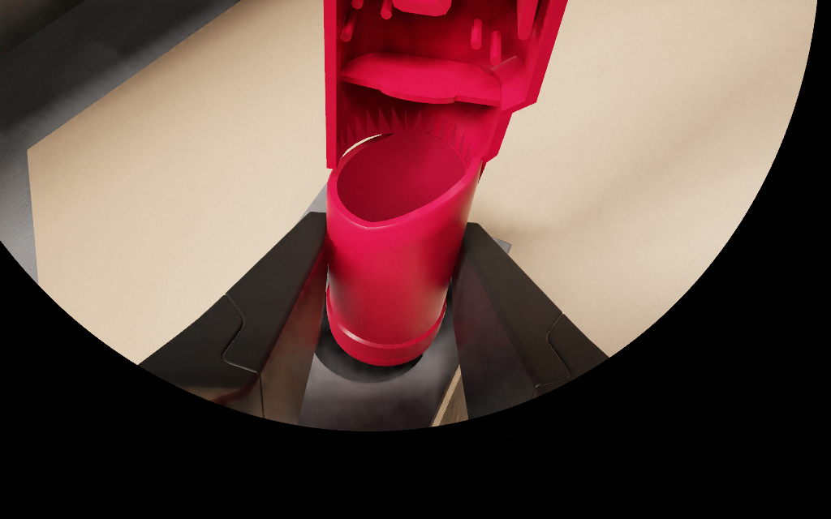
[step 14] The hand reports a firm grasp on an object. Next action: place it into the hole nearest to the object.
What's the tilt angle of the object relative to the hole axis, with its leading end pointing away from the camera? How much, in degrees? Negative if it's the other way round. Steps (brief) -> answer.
If it were straight, the object would be seen about 30° from end-on
It's seen about 31° from end-on
Its back end leans 31 - 30 = 1° away from the camera, so its leading end points toward the camera
Answer: -1

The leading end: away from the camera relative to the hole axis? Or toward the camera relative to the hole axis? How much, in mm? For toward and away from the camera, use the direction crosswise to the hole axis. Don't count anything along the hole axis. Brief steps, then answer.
Leading end at [384, 317], hole at [370, 326]
Gap along the axis ≈ 0.6 mm
Pushed straight in, it lands at [384, 318]
Its miss has a component of 8.7 px away from the camera
Scale that way ≈ 3.7 px/mm
Offset = 8.7 / 3.7 = 2.4 mm
Answer: away, 2.4 mm

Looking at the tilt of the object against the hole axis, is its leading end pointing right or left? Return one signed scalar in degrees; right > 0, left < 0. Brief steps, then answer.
Leading end at [384, 317]
50 mm back along its center line: [402, 168]
If it were straight, that would be at [395, 169]
The difference has a component of 6.6 px right
At about 5.86 px/mm, that's 6.6 / 5.86 = 1.1 mm
Its back end leans asin(1.1 / 50) = 1° that way, so its leading end points left
Answer: -1

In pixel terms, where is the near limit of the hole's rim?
[366, 383]

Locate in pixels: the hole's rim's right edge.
[430, 329]

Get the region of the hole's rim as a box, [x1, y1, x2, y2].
[308, 275, 430, 383]

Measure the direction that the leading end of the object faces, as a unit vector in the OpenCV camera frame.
[-0.10, 0.59, 0.80]
